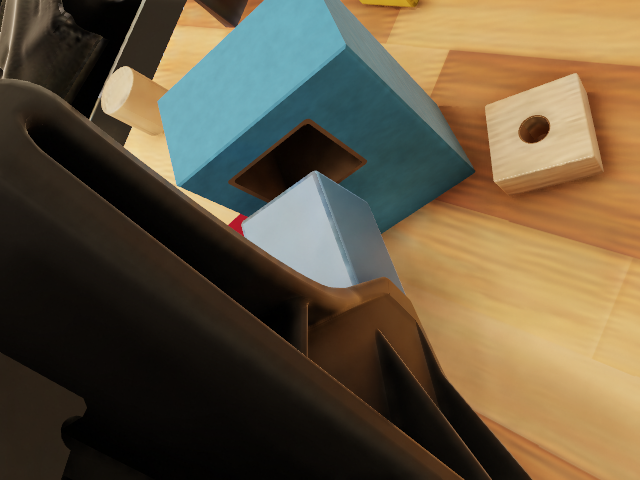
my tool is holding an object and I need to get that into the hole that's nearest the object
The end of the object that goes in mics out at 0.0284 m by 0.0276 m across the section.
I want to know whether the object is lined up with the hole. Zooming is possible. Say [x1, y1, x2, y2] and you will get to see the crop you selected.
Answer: [160, 60, 430, 330]
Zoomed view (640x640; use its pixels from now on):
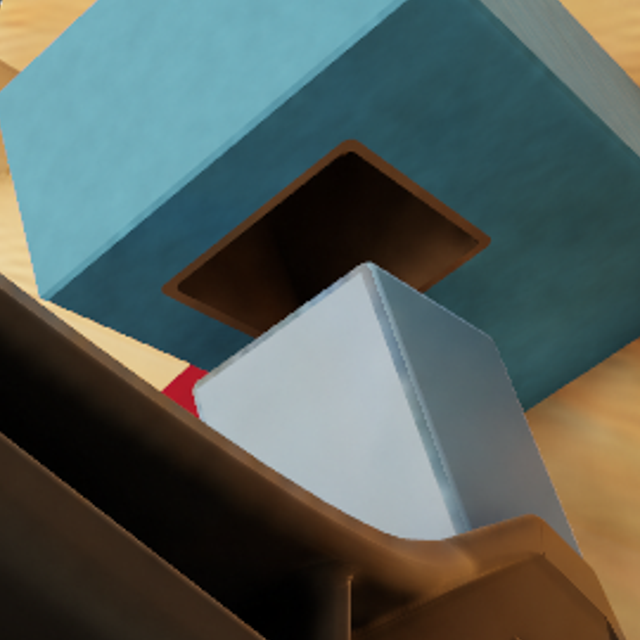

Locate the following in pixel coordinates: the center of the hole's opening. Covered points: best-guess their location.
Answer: (332, 264)

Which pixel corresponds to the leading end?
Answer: (345, 357)

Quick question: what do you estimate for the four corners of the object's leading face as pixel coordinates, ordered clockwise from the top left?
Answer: (185, 382), (365, 253), (494, 334), (329, 443)

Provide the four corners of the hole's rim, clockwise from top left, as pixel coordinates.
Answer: (172, 288), (348, 148), (481, 242), (318, 360)

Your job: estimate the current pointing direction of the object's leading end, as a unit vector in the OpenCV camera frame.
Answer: [-0.28, -0.82, 0.49]

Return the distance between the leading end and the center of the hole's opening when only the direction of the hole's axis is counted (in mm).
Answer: 12.5 mm

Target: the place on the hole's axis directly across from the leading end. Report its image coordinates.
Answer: (361, 342)

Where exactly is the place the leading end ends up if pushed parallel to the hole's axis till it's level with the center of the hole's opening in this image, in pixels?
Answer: (316, 280)

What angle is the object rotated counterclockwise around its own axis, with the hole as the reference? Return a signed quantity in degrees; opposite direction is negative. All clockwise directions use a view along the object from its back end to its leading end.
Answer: 0

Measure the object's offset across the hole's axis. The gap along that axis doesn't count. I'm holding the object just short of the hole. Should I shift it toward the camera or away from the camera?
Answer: I should shift it toward the camera.

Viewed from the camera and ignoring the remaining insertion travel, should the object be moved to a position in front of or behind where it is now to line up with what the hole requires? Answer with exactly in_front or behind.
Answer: in_front
